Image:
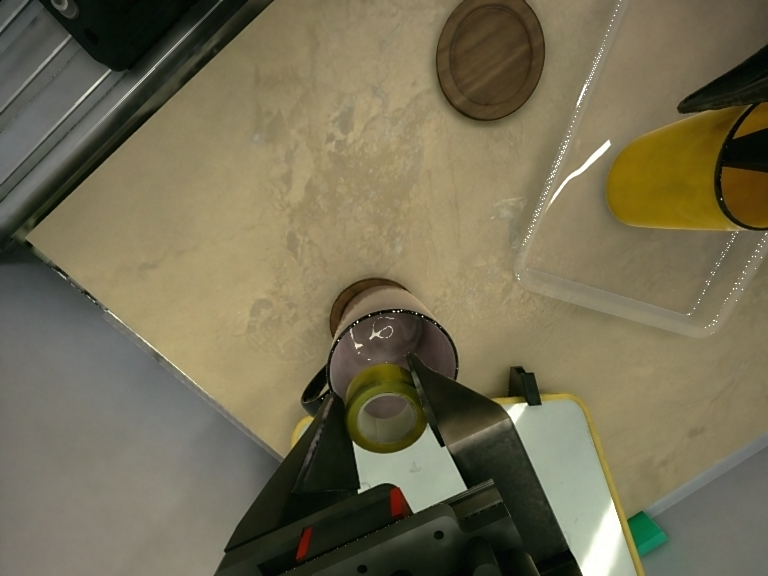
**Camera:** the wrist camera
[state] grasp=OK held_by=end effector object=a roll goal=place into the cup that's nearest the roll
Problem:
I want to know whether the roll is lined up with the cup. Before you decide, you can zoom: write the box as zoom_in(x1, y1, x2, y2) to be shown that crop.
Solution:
zoom_in(240, 190, 500, 450)
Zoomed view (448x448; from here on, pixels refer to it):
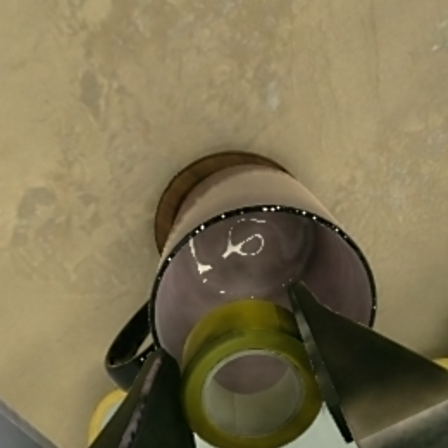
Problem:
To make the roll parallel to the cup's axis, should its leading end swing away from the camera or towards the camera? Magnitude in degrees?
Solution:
0 degrees
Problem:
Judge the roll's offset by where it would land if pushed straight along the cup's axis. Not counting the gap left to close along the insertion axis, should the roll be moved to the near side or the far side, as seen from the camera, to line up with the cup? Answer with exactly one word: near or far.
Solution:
near
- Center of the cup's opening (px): (265, 312)
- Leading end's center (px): (249, 358)
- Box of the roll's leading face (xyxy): [183, 299, 314, 414]
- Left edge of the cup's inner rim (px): (157, 331)
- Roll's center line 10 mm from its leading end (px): (251, 378)
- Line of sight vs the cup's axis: 32 degrees
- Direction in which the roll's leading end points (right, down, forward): [-0.07, -0.24, 0.97]
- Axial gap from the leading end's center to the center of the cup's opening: 18.3 mm
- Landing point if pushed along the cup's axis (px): (245, 329)
